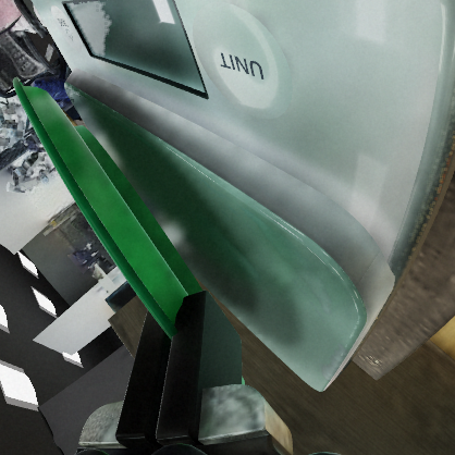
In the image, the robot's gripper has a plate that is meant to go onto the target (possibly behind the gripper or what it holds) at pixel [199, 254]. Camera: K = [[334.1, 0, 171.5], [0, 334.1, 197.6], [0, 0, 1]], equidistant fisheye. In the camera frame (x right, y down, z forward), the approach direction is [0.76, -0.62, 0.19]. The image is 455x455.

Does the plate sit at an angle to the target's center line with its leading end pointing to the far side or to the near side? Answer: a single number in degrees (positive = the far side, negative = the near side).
0
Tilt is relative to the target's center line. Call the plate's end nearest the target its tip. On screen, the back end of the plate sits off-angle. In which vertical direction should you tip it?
Down
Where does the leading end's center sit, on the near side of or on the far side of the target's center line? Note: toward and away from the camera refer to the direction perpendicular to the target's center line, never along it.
Far side
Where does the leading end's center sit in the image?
(149, 233)
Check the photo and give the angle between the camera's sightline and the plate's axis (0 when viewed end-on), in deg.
86 degrees
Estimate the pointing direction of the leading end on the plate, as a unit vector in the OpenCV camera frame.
[0.81, -0.55, 0.18]
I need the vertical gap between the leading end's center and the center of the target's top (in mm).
9.8 mm
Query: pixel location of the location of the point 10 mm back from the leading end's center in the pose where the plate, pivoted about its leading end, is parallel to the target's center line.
(133, 246)
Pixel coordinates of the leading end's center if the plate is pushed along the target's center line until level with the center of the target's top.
(165, 219)
